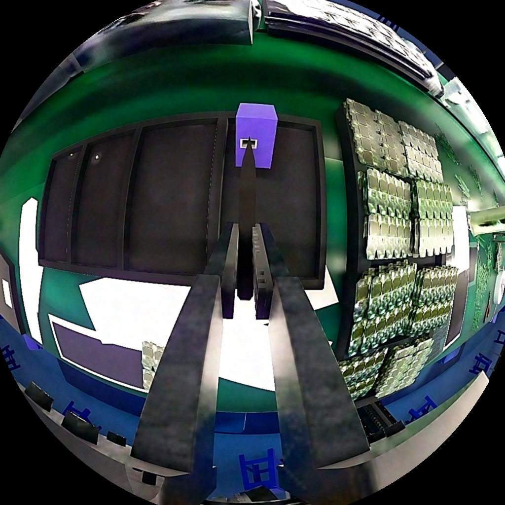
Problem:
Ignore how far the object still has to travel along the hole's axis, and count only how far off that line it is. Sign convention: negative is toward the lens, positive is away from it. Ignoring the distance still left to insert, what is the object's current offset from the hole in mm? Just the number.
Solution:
-7.5
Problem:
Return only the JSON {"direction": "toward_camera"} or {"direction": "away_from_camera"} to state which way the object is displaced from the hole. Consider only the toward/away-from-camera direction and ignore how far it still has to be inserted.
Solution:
{"direction": "toward_camera"}
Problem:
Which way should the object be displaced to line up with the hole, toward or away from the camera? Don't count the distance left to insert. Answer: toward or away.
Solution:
away
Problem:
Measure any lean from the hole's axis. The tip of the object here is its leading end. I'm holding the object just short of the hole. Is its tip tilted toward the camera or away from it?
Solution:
Toward the camera.
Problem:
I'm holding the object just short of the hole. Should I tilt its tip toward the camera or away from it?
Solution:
Away from the camera.
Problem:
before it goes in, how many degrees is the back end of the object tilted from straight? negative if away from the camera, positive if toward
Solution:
-5°
